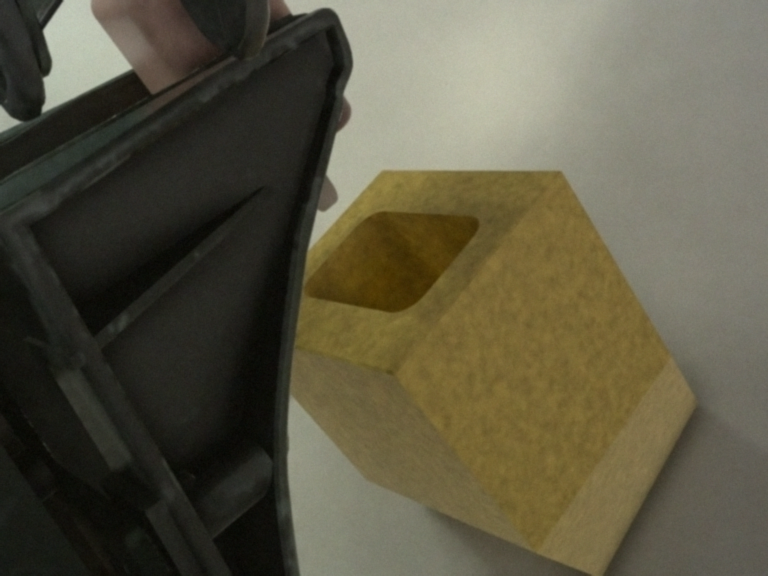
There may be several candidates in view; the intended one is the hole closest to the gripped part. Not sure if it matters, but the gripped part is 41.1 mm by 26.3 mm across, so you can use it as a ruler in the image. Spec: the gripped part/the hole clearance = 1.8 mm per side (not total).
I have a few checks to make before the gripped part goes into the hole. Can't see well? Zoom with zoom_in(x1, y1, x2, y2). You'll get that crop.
zoom_in(110, 0, 570, 460)
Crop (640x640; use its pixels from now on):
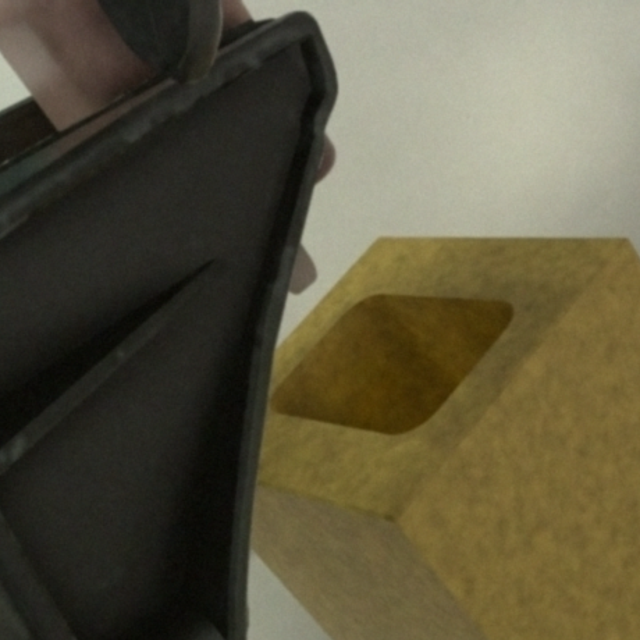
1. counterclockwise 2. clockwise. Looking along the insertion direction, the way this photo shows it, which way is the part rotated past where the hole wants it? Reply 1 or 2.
2
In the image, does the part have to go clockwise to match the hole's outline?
No.
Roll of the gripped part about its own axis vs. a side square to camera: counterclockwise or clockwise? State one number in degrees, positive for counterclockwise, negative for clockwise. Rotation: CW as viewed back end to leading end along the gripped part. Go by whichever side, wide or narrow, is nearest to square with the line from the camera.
+14
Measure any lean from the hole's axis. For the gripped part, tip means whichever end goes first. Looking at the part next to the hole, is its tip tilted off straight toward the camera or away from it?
Its tip is tilted off toward the camera.
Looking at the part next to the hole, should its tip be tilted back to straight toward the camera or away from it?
Its tip should be tilted back away from the camera.
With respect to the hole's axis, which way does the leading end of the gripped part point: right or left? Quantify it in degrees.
left, 2 degrees
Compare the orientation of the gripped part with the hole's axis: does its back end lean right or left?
right
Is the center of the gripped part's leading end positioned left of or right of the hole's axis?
left
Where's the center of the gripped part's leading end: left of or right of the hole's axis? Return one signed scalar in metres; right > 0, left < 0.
-0.005
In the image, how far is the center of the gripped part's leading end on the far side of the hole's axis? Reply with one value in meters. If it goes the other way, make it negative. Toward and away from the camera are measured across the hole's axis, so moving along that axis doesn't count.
+0.003
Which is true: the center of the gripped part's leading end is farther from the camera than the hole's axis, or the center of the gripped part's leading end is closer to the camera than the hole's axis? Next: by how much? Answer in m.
farther, 0.003 m
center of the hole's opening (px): [385, 358]
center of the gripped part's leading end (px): [290, 281]
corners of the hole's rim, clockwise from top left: [362, 292], [528, 302], [413, 439], [257, 409]
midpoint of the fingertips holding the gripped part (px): [227, 142]
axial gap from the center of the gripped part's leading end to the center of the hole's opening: 0.020 m
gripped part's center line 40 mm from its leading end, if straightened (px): [136, 79]
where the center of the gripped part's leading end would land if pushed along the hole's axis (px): [357, 369]
